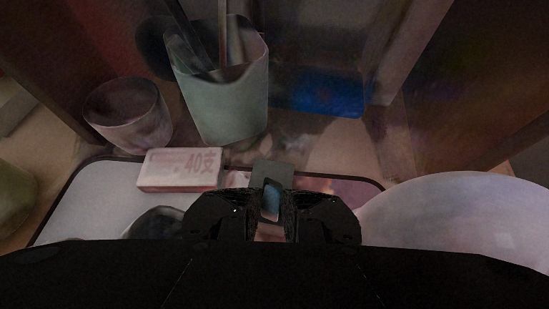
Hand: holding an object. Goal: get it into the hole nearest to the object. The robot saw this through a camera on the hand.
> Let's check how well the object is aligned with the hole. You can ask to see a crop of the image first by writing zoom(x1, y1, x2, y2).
zoom(190, 140, 310, 260)
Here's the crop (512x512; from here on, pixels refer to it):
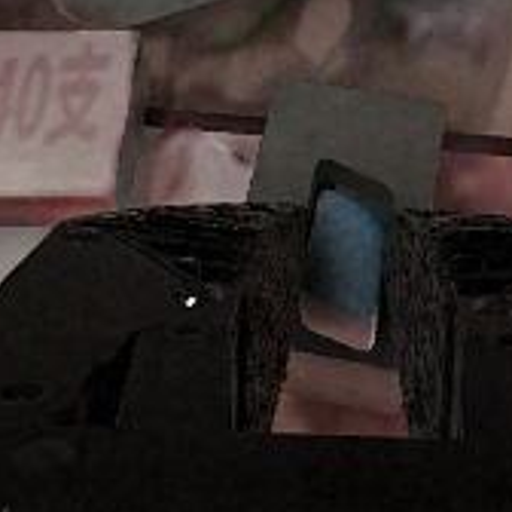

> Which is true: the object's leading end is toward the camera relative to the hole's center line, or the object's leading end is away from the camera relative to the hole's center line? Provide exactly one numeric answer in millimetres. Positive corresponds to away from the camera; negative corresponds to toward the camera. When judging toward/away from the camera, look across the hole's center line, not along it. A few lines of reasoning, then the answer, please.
Bottom at (345, 289), hole at (349, 225)
Gap along the axis ≈ 6.2 mm
Pushed straight in, it lands at (345, 301)
Its miss has a component of 76.3 px toward the camera
Scale that way ≈ 5.42 px/mm
Offset = 76.3 / 5.42 = 14.1 mm
=> -14.1

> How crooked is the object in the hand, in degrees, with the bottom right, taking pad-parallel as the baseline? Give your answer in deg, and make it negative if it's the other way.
0
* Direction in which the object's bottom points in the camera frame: [-0.03, 0.59, 0.81]
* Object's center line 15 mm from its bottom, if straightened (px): (345, 257)
